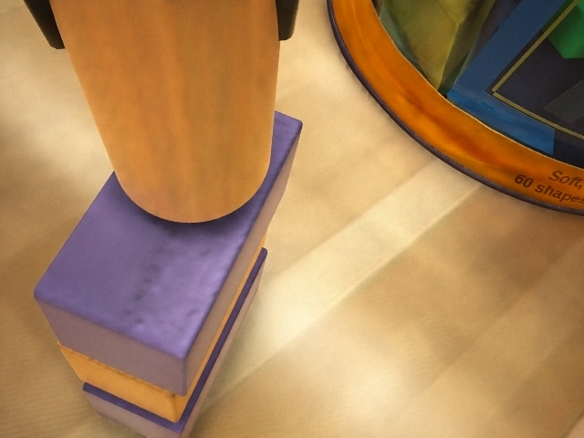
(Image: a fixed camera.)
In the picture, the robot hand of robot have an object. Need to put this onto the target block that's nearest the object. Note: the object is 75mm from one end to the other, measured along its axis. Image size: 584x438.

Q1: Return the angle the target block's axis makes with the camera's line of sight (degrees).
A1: 31°
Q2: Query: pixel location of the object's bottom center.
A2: (193,151)
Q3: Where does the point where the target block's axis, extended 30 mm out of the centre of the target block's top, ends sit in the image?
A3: (180,122)
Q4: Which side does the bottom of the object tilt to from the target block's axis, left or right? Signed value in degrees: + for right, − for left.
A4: 4
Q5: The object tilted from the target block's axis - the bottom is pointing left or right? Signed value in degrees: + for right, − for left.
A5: 4
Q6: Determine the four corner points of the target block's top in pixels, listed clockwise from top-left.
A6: (179,69), (305,119), (187,360), (28,291)
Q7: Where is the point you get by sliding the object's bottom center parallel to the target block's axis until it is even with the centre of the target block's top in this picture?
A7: (193,177)
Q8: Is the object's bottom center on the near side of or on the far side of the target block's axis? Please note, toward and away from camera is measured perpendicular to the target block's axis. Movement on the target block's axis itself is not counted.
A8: far side
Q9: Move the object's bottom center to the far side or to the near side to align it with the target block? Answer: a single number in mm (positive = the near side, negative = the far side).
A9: 5.5
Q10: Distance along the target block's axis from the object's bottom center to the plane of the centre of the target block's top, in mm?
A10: 11.5 mm
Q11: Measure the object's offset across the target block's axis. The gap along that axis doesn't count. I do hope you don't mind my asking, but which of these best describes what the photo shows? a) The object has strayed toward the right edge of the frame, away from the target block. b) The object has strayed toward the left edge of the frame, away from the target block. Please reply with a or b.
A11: a
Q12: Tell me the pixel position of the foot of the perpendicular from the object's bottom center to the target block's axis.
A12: (182,170)
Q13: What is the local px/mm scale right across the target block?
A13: 4.0
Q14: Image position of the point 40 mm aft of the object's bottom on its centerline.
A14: (177,40)
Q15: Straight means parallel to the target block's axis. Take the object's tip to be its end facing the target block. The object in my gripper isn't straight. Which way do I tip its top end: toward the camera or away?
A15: Away from the camera.
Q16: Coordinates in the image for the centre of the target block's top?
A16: (183,195)
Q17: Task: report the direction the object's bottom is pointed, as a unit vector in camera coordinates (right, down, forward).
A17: [-0.08, 0.41, 0.91]
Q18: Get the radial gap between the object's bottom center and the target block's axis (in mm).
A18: 6.1 mm
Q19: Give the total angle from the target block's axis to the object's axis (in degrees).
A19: 6°
